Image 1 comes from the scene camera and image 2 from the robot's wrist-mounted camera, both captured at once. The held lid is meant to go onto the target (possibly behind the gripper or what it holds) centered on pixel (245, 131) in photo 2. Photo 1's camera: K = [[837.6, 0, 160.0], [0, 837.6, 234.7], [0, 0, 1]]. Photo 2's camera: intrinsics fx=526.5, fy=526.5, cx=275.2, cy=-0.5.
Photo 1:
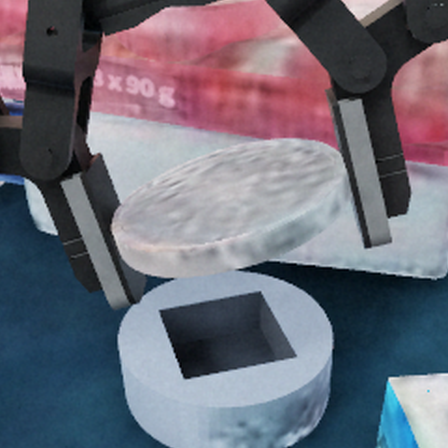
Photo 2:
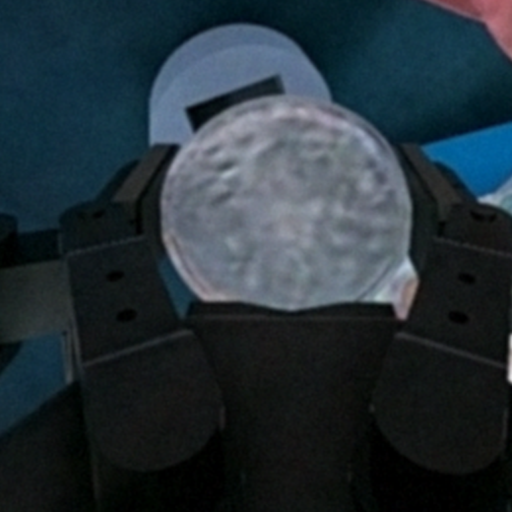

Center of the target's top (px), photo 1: x=224, y=331
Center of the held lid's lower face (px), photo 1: x=231, y=214
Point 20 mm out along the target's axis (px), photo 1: x=222, y=272
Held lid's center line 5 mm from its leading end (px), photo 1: x=226, y=197
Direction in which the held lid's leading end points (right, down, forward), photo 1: [0.31, 0.86, 0.40]
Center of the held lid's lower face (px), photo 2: x=285, y=207
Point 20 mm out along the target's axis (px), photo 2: x=259, y=169
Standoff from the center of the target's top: 37.4 mm
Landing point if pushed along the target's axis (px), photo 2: x=254, y=128
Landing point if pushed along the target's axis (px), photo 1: x=234, y=330

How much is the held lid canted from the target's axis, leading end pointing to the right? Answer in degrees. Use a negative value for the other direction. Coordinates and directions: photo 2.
12

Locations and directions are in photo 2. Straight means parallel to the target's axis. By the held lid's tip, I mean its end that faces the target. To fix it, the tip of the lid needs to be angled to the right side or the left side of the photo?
It needs to be angled to the left side.

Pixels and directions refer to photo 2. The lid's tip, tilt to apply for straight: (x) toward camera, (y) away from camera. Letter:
x

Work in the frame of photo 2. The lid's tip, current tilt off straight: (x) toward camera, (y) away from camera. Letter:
y

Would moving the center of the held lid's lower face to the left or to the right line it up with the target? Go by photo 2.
Left

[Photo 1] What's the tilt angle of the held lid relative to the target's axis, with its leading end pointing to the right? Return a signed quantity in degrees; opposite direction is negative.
14

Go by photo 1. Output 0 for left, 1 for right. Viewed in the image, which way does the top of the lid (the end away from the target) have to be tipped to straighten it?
1

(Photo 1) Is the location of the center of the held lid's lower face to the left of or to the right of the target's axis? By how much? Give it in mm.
2.7 mm right

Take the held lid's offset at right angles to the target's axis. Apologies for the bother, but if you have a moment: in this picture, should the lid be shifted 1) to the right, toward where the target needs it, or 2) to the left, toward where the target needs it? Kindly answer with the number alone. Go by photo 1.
2
